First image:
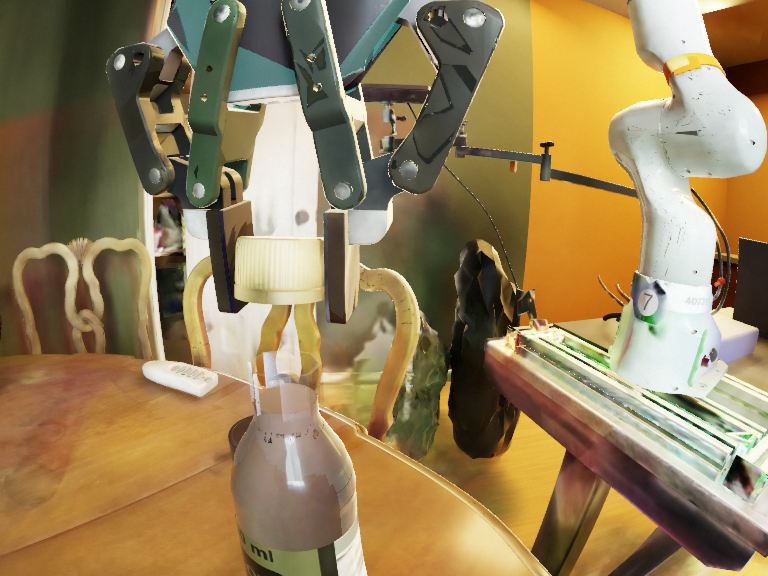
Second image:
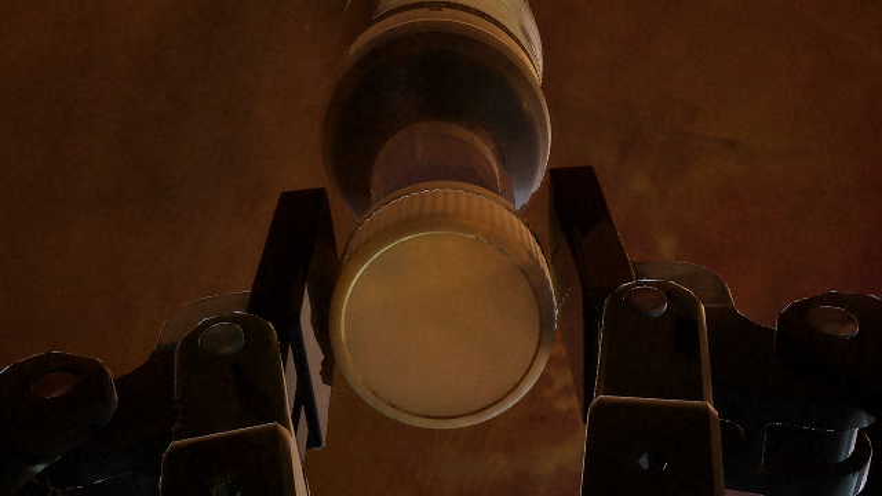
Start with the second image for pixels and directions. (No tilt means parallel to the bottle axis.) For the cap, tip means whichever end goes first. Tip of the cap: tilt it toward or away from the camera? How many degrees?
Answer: Toward, 4°
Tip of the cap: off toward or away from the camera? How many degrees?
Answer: Away, 4°
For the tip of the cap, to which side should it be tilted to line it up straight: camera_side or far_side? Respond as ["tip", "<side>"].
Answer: ["tip", "camera_side"]
